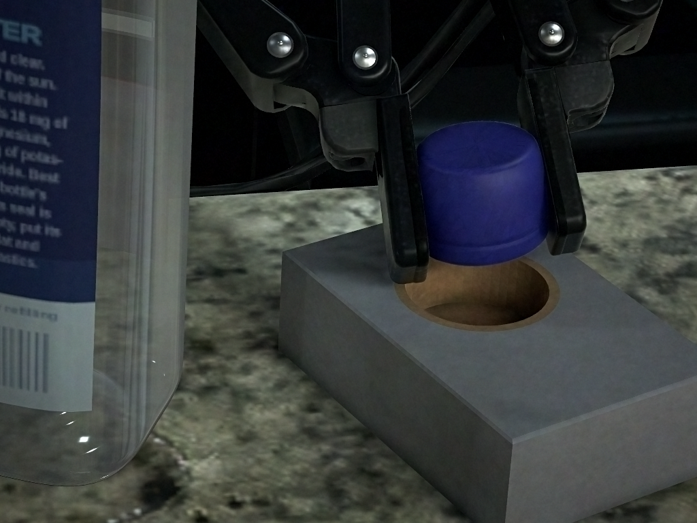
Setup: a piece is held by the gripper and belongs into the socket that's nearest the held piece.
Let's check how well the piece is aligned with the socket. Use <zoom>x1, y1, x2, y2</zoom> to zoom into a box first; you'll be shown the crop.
<zoom>330, 80, 590, 340</zoom>
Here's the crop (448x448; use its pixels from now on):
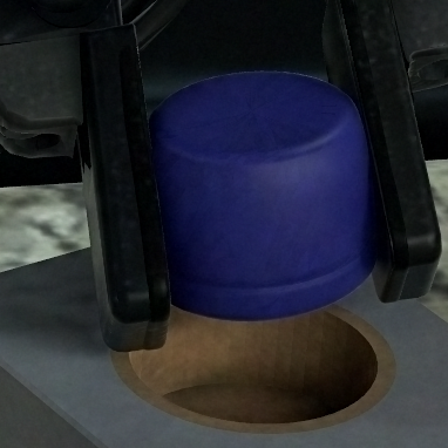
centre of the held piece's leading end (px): (261, 271)
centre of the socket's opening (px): (253, 357)
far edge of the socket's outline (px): (258, 295)
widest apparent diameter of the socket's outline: 249 px
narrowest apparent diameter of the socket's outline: 128 px
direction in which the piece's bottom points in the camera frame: [0.10, 0.86, 0.49]
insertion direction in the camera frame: [-0.05, 0.86, 0.51]
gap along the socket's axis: 13.2 mm
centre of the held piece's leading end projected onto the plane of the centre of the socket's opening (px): (254, 358)
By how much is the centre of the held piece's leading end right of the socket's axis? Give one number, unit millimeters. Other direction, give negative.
0.1
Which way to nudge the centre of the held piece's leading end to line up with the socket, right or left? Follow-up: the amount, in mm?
left, 0.1 mm
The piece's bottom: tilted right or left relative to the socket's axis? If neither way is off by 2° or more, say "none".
right
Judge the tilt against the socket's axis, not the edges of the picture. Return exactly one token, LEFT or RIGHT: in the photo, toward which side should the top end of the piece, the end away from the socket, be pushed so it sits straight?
RIGHT
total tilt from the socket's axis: 8°
